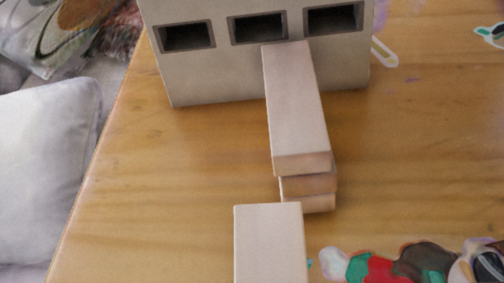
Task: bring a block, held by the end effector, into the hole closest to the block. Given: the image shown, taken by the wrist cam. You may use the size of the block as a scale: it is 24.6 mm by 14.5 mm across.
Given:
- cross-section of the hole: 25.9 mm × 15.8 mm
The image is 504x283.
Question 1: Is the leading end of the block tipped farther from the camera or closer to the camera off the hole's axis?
closer
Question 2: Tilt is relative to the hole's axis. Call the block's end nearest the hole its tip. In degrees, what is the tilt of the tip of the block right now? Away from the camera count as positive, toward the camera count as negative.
-10.3°
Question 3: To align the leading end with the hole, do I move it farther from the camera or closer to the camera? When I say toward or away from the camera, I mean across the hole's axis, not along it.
closer
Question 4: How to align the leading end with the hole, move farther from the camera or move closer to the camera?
closer
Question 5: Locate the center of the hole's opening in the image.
[258, 28]
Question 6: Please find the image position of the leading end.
[268, 210]
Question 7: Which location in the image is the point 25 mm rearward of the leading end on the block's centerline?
[271, 279]
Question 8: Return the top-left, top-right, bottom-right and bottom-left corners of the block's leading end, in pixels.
[233, 204], [301, 200], [301, 216], [237, 219]
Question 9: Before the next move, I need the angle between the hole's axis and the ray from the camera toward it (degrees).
35.4°
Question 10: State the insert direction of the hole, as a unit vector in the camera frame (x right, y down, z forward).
[-0.01, -0.70, 0.71]
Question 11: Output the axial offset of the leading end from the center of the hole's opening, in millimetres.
106.8 mm
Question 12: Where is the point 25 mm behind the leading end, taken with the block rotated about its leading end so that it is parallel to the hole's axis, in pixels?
[272, 274]
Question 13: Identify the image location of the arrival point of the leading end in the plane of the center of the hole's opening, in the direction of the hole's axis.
[258, 38]
